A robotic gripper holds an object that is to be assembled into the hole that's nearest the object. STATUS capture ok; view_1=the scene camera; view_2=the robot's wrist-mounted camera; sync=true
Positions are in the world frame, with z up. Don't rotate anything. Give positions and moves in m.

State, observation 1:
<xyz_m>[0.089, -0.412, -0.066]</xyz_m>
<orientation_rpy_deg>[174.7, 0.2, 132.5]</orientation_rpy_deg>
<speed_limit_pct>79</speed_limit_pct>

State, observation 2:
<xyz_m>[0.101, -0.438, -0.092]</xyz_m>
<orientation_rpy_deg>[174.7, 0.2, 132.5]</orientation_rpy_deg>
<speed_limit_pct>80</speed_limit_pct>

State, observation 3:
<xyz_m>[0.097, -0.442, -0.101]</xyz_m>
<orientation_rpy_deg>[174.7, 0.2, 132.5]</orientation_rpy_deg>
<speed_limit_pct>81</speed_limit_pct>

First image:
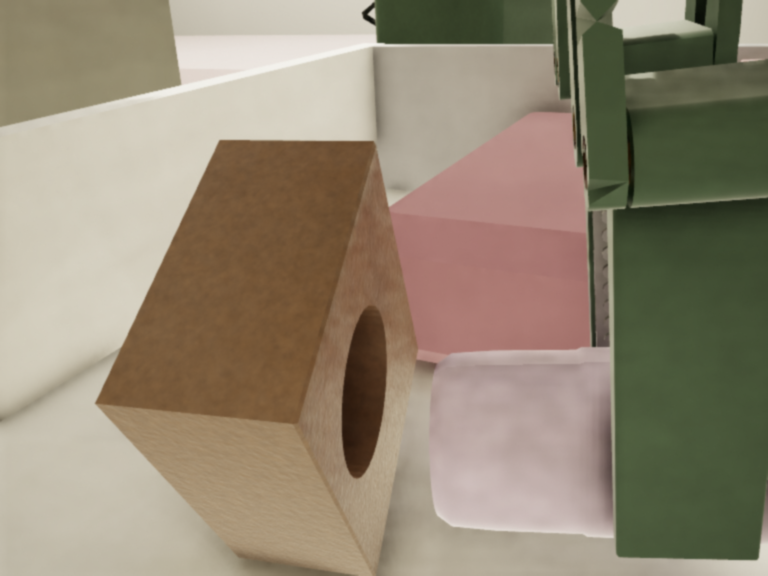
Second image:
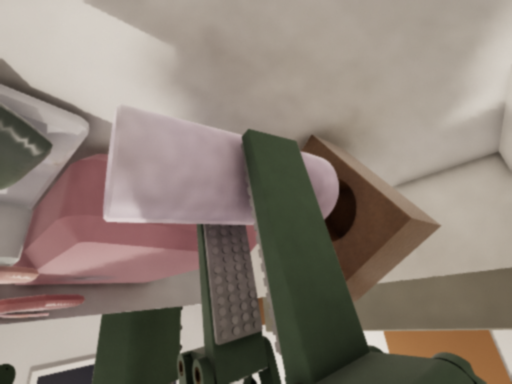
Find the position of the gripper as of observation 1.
[0.089, -0.412, -0.066]
